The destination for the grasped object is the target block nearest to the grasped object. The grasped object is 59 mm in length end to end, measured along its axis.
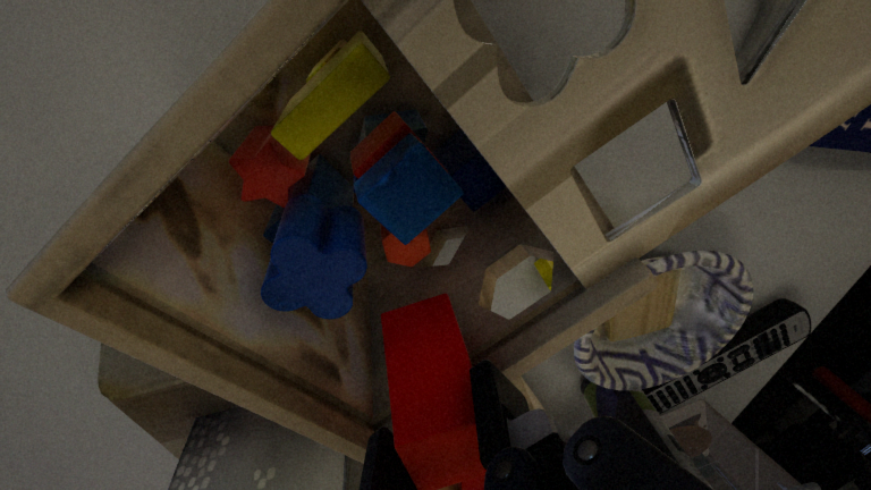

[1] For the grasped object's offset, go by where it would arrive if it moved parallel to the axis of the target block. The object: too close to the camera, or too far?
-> Too far
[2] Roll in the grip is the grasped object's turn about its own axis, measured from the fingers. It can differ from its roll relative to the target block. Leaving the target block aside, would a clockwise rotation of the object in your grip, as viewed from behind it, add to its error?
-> Yes
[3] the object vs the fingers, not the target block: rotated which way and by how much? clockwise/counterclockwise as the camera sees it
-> clockwise, 24.8°
